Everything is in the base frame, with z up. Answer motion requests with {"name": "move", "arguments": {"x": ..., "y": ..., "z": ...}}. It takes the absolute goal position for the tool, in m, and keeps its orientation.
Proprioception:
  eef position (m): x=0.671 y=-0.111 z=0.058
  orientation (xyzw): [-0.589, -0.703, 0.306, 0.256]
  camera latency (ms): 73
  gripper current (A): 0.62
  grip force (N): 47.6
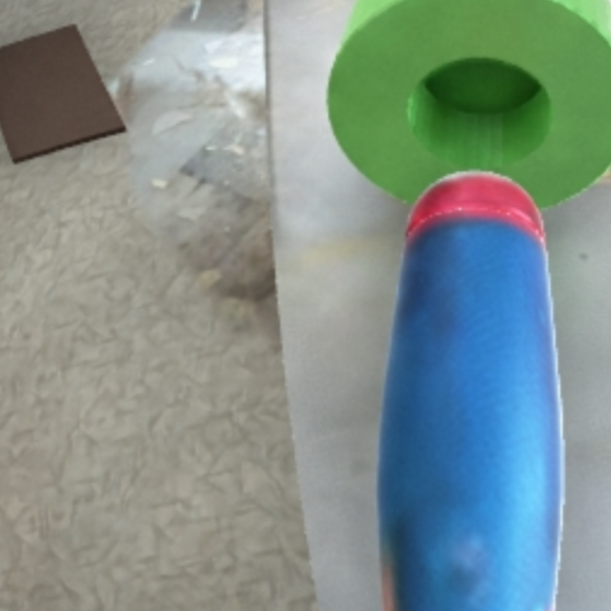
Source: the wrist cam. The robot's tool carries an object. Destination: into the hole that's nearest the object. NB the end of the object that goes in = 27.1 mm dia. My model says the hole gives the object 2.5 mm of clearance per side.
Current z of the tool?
0.058
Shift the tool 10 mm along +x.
{"name": "move", "arguments": {"x": 0.681, "y": -0.111, "z": 0.058}}
